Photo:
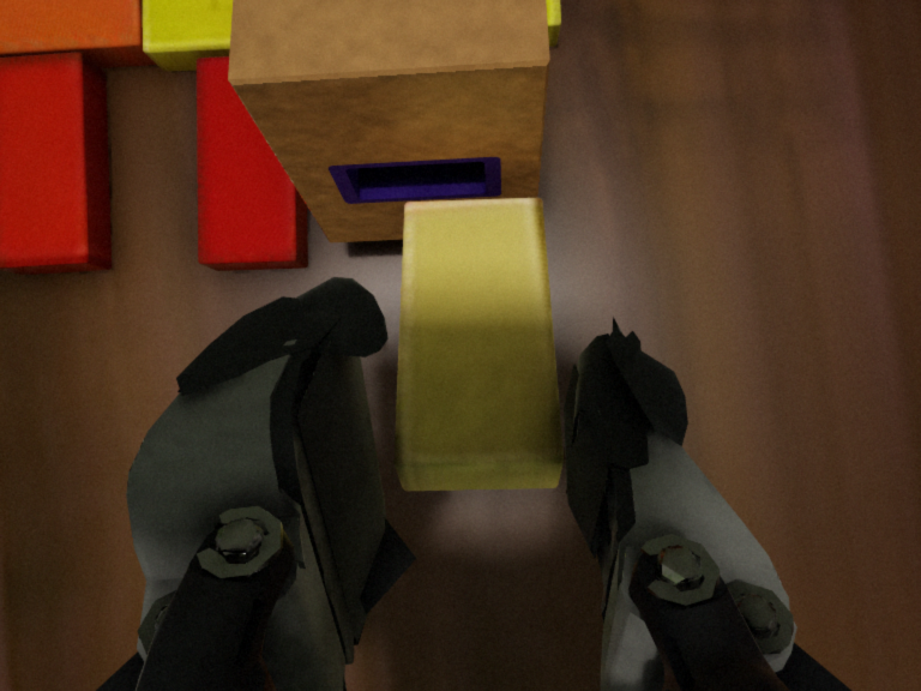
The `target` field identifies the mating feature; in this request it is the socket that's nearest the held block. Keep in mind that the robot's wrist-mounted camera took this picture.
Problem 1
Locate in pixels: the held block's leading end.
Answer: (474, 219)
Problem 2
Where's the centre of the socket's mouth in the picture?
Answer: (418, 181)
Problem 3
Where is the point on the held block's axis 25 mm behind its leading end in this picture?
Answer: (476, 315)
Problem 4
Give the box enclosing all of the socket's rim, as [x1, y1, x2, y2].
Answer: [344, 161, 486, 200]
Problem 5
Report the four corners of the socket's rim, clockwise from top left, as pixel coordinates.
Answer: (344, 169), (484, 161), (486, 193), (358, 200)
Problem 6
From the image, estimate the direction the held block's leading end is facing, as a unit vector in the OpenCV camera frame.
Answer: [-0.01, -0.87, 0.50]
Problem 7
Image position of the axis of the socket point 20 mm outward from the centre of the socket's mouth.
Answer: (419, 264)
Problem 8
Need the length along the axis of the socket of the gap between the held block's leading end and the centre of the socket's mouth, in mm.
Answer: 10.0 mm
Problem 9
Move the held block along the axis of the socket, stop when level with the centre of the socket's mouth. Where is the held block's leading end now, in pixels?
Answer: (472, 178)
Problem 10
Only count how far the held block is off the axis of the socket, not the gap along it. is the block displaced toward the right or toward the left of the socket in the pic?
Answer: toward the right
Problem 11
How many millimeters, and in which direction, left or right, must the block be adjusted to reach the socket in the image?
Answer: 12.3 mm, left
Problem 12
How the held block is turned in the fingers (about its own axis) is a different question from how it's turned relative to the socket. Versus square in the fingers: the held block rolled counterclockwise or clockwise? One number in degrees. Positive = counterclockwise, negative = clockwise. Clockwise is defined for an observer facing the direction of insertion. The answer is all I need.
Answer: 0
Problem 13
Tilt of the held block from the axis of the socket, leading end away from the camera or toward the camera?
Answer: away
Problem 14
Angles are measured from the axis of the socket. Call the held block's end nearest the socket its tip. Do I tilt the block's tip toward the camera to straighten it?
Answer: Yes.
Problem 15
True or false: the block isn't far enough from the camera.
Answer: True
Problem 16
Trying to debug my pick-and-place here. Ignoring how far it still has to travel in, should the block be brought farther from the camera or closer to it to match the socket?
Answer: Farther
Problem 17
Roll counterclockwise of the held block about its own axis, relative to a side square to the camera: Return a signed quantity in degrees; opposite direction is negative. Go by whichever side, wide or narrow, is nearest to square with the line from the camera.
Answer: 1
